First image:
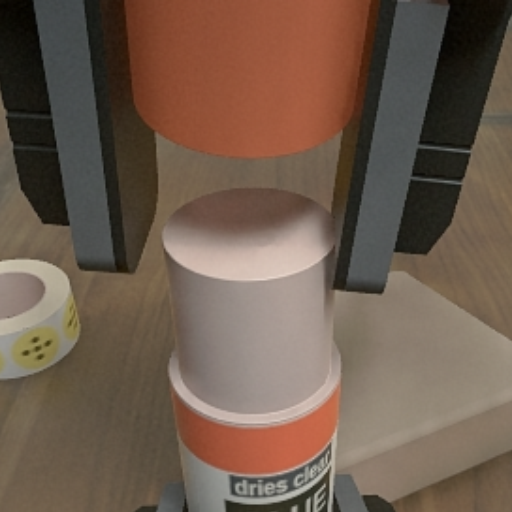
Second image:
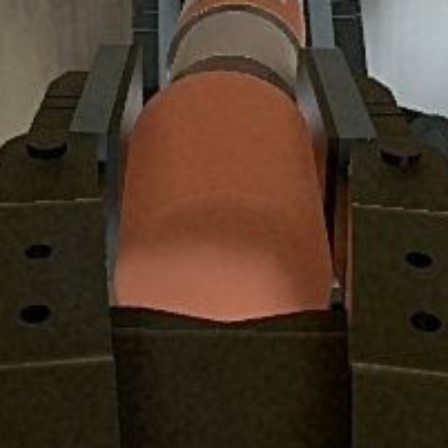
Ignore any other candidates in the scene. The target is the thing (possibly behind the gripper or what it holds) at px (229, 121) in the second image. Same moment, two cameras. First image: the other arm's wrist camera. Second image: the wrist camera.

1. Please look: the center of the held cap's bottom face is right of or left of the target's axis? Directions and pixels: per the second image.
Left
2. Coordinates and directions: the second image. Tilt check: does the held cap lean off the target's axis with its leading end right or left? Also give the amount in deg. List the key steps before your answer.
Leading end at (220, 150)
20 mm back along its center line: (222, 239)
If it were straight, that would be at (210, 219)
The difference has a component of 14.7 px right
At about 7.81 px/mm, that's 14.7 / 7.81 = 1.9 mm
Its rear end leans asin(1.9 / 20) = 5° that way, so its leading end points left
So: Left, 5°
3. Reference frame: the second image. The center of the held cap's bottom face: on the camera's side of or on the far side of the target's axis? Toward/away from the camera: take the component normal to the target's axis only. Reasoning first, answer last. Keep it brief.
The second image: leading end at (220, 150), target at (229, 121)
The first image: leading end at (244, 94), target at (250, 228)
Let g be the gap along the axis, d the offset away from the second image's camera, and s the offset to the right in the second image
s ≈ -0.7 mm
In the second image it looks 4.3 mm out along the axis: 0.41 g + 0.91 d = 4.3
In the first image it looks 16.3 mm out along the axis: 0.85 g - 0.51 d - 0.11 s = 16.3
Solving: g = 17.3 mm, d = -3.0 mm
So: Camera's side
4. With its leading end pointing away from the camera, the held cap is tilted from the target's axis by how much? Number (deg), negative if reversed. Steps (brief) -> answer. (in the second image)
If it were straight, the held cap would be seen about 26° from end-on
It's seen about 34° from end-on
Its rear end leans 34 - 26 = 8° away from the camera, so its leading end points towards the camera
So: -8
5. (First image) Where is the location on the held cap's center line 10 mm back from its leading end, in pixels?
(247, 12)
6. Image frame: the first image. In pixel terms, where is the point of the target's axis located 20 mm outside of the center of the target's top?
(244, 81)
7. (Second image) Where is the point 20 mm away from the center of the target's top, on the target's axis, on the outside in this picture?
(221, 178)
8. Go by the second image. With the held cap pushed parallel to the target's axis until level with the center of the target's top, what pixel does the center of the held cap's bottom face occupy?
(227, 104)
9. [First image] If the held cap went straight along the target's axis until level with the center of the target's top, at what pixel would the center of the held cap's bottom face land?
(249, 217)
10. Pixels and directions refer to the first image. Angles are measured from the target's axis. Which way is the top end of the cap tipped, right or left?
It's tipped right.
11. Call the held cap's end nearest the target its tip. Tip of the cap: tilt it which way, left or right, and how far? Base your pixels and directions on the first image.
4° to the right
